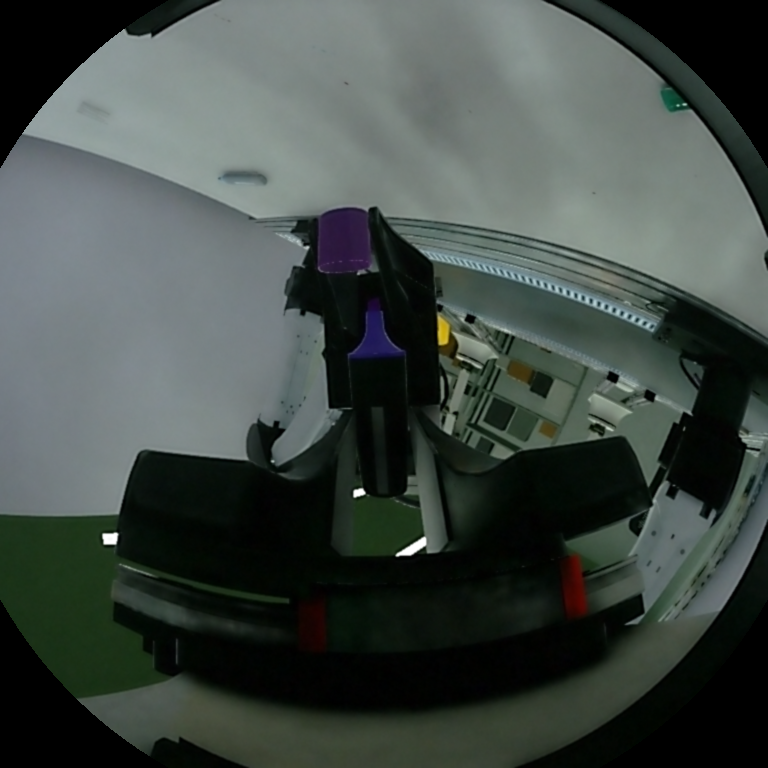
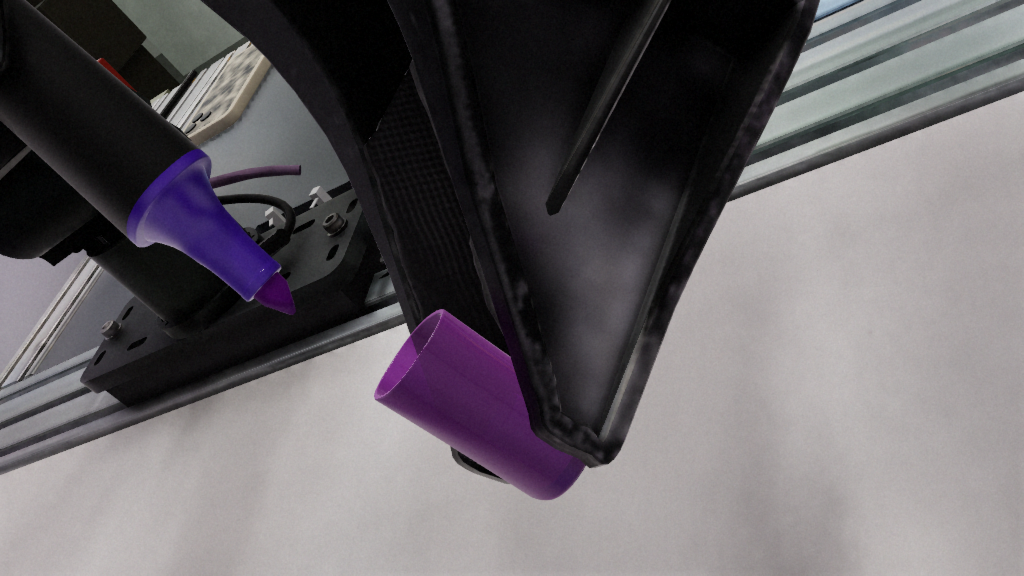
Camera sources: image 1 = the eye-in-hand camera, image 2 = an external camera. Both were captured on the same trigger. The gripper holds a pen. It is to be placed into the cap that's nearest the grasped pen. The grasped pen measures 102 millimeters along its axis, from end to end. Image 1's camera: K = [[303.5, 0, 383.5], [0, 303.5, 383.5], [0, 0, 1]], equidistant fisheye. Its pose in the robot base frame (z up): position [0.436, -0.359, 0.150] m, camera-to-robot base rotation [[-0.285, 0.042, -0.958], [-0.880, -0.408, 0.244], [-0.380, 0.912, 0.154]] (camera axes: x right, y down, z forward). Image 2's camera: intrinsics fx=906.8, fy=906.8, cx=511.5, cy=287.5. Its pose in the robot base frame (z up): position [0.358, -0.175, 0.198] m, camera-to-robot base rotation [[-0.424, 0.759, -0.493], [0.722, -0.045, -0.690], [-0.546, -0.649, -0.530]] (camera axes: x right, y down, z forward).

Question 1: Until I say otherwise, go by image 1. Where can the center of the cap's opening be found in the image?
x=344, y=266

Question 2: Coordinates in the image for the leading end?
x=373, y=297

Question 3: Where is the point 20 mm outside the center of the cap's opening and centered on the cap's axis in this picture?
x=345, y=305

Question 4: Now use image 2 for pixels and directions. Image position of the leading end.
x=295, y=311

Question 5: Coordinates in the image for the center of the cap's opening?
x=407, y=354

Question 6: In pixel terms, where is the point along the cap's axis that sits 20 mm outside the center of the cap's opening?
x=297, y=282

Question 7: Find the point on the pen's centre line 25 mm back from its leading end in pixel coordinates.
x=178, y=208

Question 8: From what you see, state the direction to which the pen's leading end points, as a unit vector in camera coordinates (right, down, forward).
[0.73, 0.67, 0.13]

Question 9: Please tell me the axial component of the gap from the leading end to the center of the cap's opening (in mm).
17.9

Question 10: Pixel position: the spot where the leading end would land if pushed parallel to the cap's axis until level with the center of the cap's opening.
x=385, y=370

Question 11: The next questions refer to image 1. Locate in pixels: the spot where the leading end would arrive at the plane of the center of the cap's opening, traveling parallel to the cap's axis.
x=372, y=262

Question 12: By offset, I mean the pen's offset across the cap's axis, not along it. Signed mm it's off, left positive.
-13.4 mm

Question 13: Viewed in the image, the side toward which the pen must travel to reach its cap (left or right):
Left

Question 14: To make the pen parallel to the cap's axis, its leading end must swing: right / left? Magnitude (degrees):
0.8° right

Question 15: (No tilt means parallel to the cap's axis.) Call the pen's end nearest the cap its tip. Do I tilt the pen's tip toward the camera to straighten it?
No.

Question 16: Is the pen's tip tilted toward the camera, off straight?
Yes.

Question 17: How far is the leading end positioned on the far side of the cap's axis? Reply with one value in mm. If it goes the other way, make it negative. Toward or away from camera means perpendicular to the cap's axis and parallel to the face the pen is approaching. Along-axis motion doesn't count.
-3.7

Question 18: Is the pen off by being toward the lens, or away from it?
Toward the lens, 3.7 mm.

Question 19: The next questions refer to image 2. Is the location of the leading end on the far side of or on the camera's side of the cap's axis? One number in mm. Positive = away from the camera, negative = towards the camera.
13.3

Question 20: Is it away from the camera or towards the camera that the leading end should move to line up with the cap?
towards
